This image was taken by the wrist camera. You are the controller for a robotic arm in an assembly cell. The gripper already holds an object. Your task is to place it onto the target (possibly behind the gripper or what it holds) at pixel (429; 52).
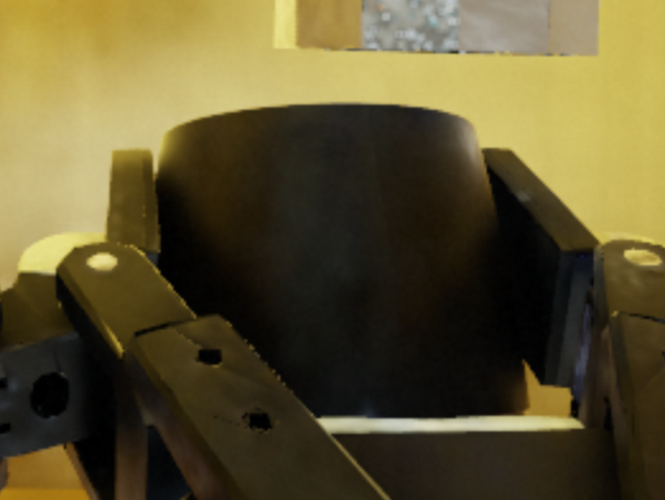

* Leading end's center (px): (313, 133)
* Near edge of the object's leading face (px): (300, 102)
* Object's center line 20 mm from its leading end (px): (320, 256)
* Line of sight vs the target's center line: 89.2°
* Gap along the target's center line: 14.1 mm
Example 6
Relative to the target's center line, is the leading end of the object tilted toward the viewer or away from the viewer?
Away
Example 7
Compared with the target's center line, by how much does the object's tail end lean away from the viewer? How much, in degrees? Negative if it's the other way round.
-14.0
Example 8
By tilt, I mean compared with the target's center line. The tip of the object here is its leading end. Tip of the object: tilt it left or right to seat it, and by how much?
Right by 5.6°
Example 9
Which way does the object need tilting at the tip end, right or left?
Right
